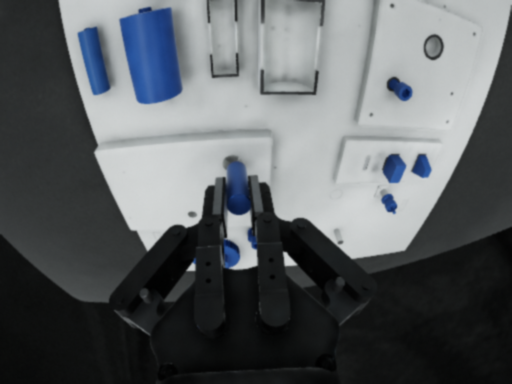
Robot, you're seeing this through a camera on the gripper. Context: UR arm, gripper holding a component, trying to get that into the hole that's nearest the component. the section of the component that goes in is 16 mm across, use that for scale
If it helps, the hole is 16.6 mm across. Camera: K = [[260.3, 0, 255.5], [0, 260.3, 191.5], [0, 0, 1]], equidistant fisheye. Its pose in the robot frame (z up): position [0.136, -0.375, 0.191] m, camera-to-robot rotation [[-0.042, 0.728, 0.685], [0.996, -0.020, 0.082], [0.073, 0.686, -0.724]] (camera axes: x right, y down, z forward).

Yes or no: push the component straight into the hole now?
No. Swing the component's back end 12° away from the viewer, pivoting on its leading end. Shift the component 3.0 mm to the left. Then guide it straight in.
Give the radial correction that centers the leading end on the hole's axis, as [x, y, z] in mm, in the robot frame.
[-0.4, -3.0, 0.0]
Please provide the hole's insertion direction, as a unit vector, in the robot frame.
[0.00, 0.00, -1.00]
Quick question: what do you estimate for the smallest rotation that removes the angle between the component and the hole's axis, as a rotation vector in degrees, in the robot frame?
[1, 12, 0]
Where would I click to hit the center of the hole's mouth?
x=232, y=163
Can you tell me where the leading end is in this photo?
x=236, y=170
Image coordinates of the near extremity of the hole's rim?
x=232, y=155
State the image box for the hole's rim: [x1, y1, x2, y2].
[222, 155, 243, 171]
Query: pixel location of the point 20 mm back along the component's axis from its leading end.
x=237, y=182
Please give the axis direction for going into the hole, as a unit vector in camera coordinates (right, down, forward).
[-0.07, -0.69, 0.72]
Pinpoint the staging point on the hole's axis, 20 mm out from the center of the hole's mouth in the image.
x=232, y=179
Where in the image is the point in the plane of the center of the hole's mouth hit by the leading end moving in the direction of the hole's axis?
x=236, y=164
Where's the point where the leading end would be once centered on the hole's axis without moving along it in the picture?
x=232, y=169
